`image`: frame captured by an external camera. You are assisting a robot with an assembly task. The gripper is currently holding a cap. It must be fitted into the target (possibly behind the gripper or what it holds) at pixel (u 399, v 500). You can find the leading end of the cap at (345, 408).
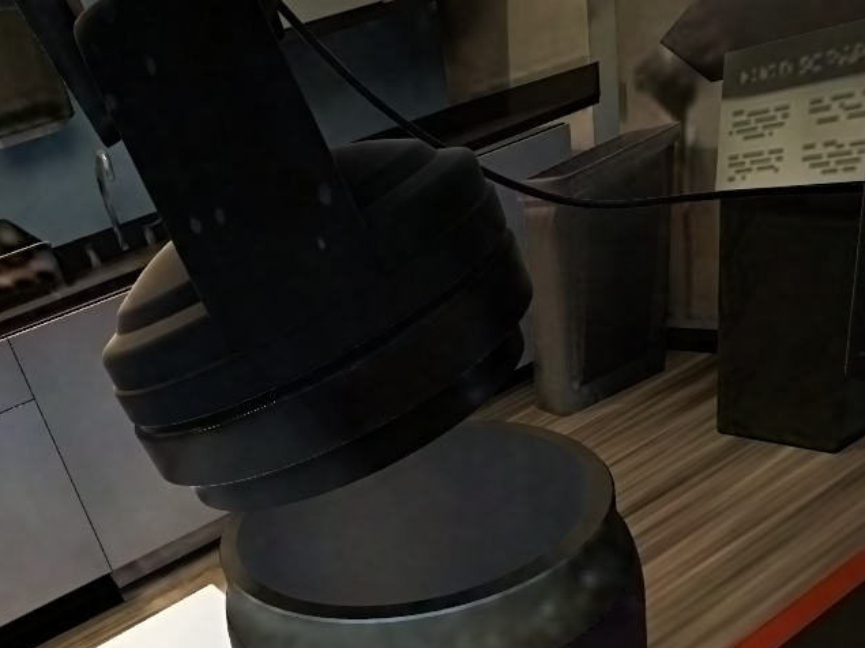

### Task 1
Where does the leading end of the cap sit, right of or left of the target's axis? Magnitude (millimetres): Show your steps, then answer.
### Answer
Leading end at (345, 408), target at (399, 500)
Gap along the axis ≈ 20.4 mm
Pushed straight in, it lands at (366, 495)
Its miss has a component of 30.6 px left
Scale that way ≈ 4.88 px/mm
Offset = 30.6 / 4.88 = 6.3 mm
=> Left, 6.3 mm
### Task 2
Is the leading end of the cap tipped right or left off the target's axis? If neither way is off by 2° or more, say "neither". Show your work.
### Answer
Leading end at (345, 408)
50 mm back along its center line: (226, 161)
If it were straight, that would be at (280, 136)
The difference has a component of 59.0 px left
At about 5.92 px/mm, that's 59.0 / 5.92 = 10.0 mm
Its back end leans asin(10.0 / 50) = 12° that way, so its leading end points right
=> Right
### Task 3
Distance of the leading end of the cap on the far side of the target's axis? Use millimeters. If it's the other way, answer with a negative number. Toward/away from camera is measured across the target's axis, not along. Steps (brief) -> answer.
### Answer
Leading end at (345, 408), target at (399, 500)
Gap along the axis ≈ 20.4 mm
Pushed straight in, it lands at (366, 495)
Its miss has a component of 12.0 px away from the camera
Scale that way ≈ 2.21 px/mm
Offset = 12.0 / 2.21 = 5.4 mm
=> +5.4
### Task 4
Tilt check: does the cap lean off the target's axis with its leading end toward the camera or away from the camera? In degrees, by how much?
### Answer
Toward, 1°
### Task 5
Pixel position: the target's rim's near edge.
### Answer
(426, 600)
